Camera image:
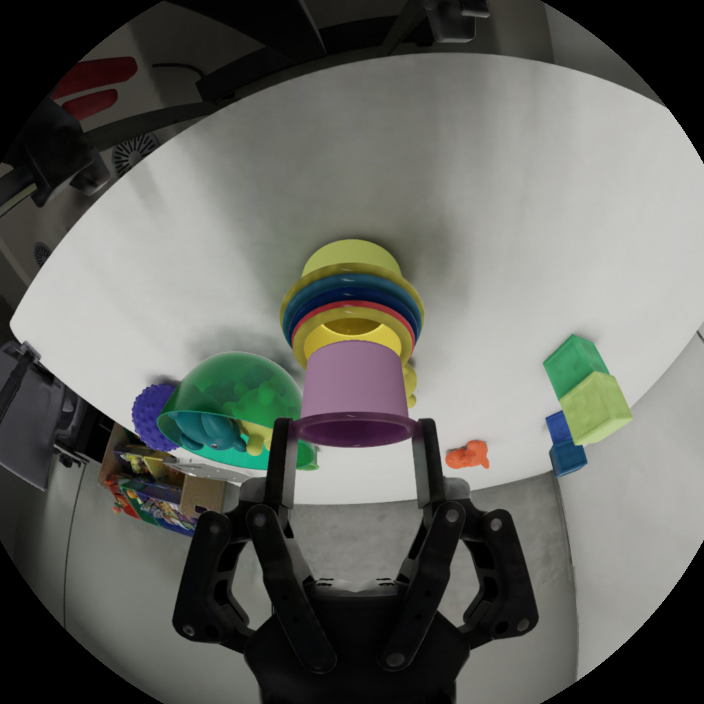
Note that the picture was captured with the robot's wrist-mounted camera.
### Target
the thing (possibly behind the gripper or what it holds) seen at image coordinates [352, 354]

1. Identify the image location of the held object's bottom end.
[354, 362]
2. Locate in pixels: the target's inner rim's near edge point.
[352, 318]
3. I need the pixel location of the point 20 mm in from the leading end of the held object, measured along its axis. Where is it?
[354, 399]
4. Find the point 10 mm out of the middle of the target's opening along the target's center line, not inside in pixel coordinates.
[352, 369]
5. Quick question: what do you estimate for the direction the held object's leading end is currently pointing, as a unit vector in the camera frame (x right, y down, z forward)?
[0.00, -0.86, 0.51]
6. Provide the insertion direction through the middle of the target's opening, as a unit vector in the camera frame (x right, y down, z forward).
[0.00, -0.78, 0.63]
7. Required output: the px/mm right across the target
1.8
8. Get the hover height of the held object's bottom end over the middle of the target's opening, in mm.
8.6
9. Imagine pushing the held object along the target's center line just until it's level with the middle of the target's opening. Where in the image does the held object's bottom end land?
[354, 349]
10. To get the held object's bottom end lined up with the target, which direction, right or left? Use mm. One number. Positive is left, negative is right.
0.8
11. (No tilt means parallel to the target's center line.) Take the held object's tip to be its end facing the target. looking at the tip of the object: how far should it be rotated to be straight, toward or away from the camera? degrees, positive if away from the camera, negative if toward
+8°
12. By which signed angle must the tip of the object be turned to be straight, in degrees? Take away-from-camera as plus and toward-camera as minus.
+8°
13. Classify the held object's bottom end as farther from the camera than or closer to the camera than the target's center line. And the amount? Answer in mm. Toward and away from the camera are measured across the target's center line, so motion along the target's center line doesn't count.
4.3 mm closer
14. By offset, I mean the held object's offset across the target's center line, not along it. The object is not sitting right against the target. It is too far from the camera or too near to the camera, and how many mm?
Too near to the camera, by 4.3 mm.
